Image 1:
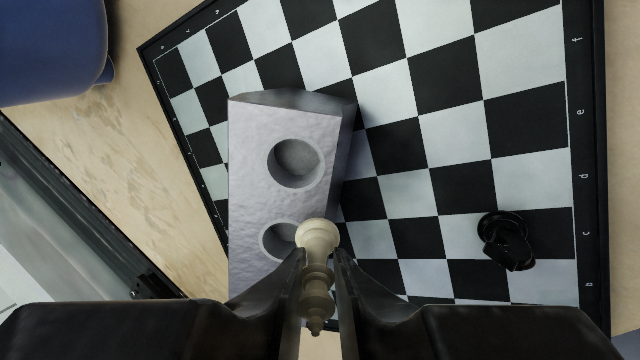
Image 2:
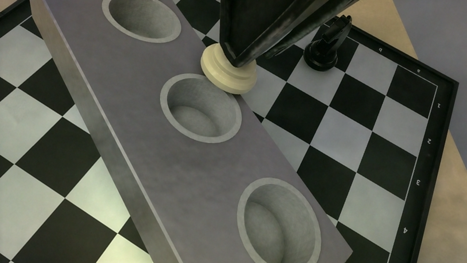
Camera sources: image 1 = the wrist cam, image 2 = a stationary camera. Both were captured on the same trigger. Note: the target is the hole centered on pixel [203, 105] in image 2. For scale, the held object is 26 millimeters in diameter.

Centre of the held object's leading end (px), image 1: [317, 235]
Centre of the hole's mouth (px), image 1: [285, 242]
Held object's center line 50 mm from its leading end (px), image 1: [315, 309]
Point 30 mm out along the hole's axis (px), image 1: [276, 278]
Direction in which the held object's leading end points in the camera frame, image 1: [0.01, -0.44, 0.90]
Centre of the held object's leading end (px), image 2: [227, 71]
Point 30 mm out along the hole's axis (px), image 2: [237, 47]
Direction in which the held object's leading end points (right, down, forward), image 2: [-0.46, 0.53, 0.71]
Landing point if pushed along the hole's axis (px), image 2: [223, 77]
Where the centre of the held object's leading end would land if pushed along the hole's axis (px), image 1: [317, 231]

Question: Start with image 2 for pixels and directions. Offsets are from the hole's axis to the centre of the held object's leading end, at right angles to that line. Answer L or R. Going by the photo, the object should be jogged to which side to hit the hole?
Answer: L

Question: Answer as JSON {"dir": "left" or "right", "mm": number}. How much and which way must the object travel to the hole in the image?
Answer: {"dir": "left", "mm": 1.4}

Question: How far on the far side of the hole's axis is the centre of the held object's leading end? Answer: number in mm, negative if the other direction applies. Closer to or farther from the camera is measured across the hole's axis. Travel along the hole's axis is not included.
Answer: 21.8

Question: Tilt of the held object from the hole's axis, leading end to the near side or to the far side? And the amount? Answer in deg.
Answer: Near side, 1°

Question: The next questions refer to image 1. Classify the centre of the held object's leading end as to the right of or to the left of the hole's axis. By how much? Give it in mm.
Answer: Right, 18.5 mm

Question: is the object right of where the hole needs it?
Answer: yes
